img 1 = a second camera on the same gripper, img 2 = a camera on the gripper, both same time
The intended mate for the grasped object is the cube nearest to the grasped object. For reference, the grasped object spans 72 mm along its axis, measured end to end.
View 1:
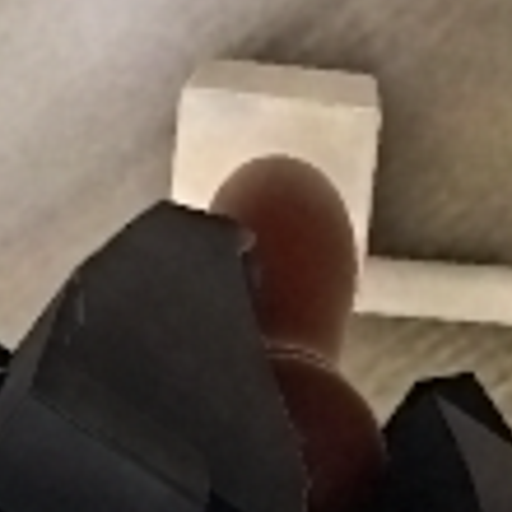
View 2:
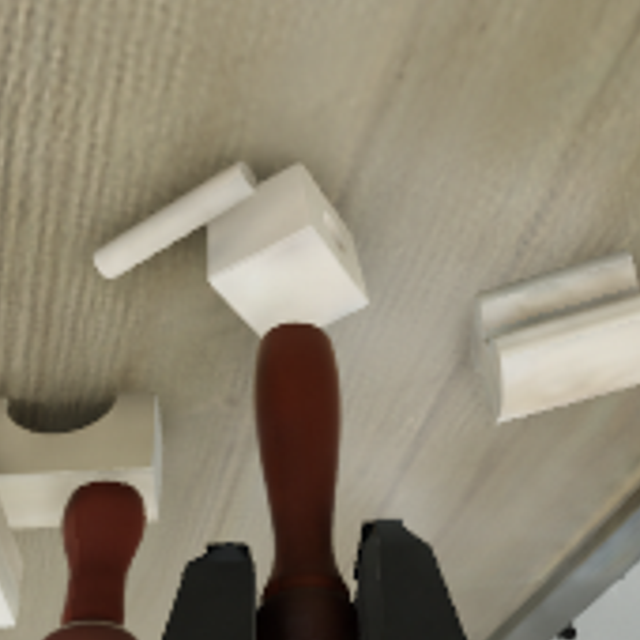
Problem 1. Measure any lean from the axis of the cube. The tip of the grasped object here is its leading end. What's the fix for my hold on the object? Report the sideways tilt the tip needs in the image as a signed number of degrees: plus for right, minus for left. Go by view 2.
-3°
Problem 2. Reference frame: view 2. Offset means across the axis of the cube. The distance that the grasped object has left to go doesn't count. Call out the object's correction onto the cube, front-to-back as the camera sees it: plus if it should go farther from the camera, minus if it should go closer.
-3.1 mm
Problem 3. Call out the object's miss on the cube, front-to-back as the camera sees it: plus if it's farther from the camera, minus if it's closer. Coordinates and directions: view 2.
+3.1 mm
